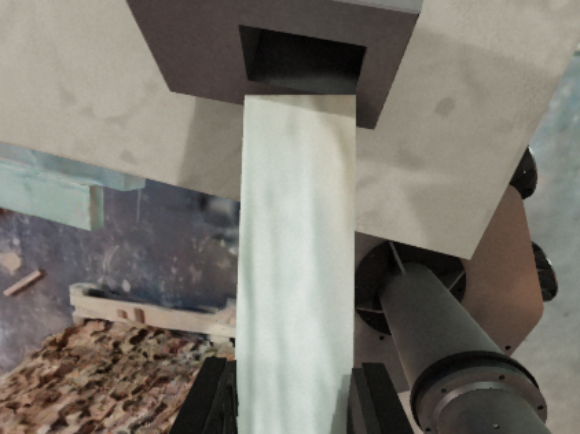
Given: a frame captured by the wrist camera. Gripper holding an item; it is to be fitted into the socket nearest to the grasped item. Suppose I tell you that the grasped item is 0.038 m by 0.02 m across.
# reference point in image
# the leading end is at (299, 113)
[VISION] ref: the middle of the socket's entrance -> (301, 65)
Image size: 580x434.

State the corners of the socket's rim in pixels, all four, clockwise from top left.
(238, 24), (367, 46), (354, 99), (247, 80)
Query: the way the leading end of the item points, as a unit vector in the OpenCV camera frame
[0.03, -1.00, 0.07]
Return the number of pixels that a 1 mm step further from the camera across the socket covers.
2.6
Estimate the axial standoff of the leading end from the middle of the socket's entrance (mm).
4.5 mm
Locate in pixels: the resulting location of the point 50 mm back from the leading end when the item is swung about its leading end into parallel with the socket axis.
(267, 240)
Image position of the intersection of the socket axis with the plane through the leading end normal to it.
(298, 77)
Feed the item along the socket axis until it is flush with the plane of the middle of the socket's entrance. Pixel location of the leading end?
(302, 102)
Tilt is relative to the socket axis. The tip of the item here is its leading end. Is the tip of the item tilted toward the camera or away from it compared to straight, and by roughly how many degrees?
Toward the camera, 2°
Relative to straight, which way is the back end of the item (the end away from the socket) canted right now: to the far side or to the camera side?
Far side
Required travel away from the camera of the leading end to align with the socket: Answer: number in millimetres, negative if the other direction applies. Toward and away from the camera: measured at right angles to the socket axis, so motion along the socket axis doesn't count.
-16.0
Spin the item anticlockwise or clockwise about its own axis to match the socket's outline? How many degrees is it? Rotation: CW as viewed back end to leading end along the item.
0°
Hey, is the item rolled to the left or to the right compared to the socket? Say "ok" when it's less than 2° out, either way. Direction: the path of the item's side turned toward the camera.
ok
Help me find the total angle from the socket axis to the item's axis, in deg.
12°
